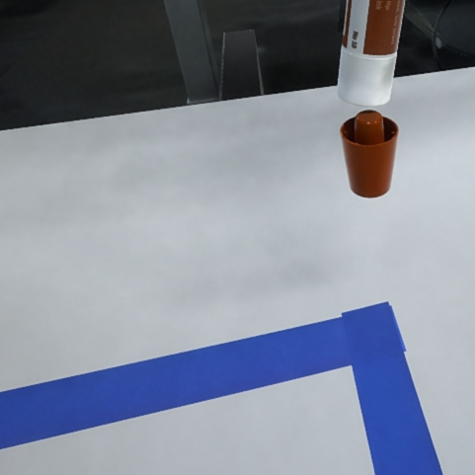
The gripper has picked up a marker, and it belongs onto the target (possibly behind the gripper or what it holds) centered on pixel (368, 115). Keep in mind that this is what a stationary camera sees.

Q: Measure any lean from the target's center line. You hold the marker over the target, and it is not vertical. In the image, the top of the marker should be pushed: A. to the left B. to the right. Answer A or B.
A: A
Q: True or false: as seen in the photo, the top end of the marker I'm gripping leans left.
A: False
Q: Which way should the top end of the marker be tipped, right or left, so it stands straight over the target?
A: It should be tipped left.
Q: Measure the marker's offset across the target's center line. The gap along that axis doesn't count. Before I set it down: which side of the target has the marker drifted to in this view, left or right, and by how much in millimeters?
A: Left, 1.7 millimeters
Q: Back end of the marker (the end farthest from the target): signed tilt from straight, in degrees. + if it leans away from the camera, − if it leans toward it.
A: 5°
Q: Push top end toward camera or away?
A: toward
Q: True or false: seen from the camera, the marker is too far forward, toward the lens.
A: False
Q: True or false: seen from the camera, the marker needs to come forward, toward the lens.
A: True
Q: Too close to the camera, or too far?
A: Too far.
